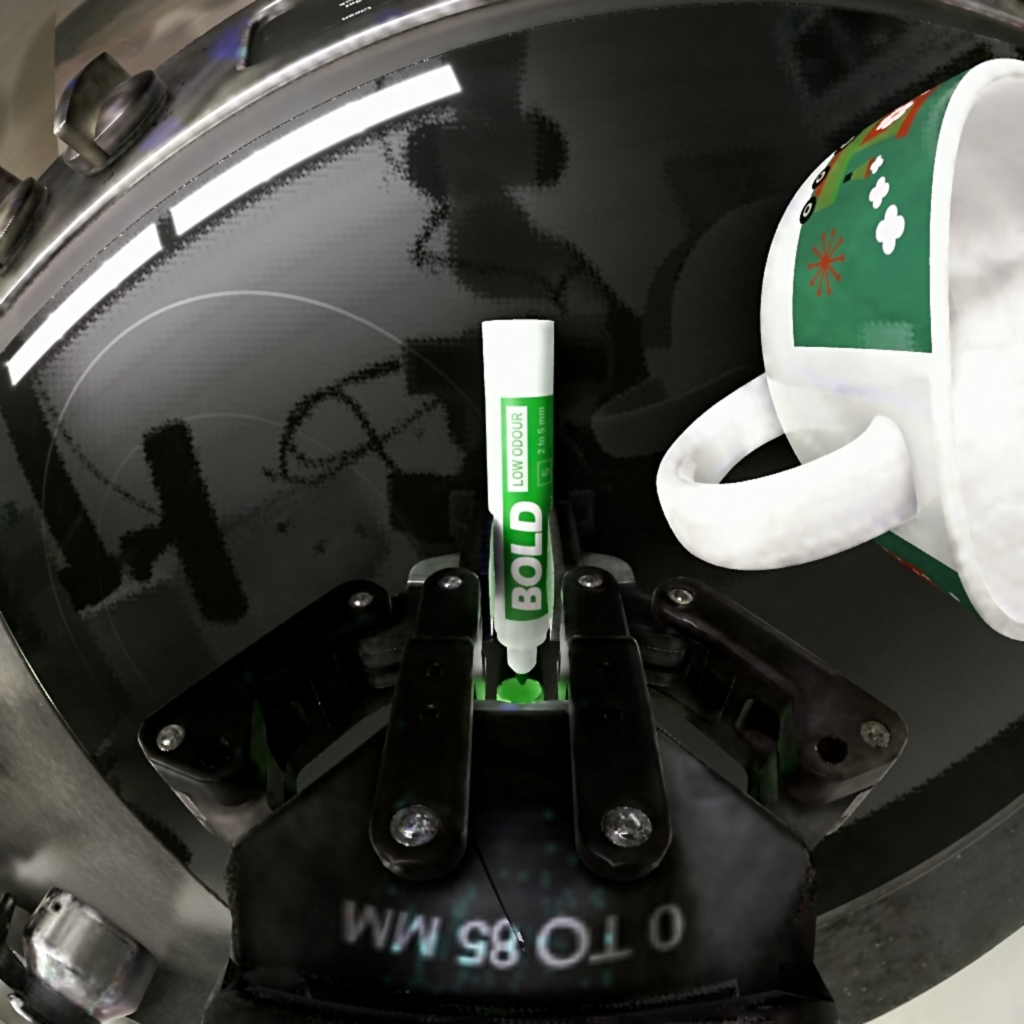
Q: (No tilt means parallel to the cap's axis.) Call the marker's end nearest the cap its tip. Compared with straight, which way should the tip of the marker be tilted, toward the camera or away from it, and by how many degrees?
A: Toward the camera, 2°

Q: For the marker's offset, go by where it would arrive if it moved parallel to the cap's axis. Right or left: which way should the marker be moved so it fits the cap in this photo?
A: left

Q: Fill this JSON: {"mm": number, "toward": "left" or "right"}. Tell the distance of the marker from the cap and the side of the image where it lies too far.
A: {"mm": 1, "toward": "right"}

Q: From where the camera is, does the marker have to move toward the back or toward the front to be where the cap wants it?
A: front

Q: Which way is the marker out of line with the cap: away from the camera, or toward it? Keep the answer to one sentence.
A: It is out of line away from the camera.
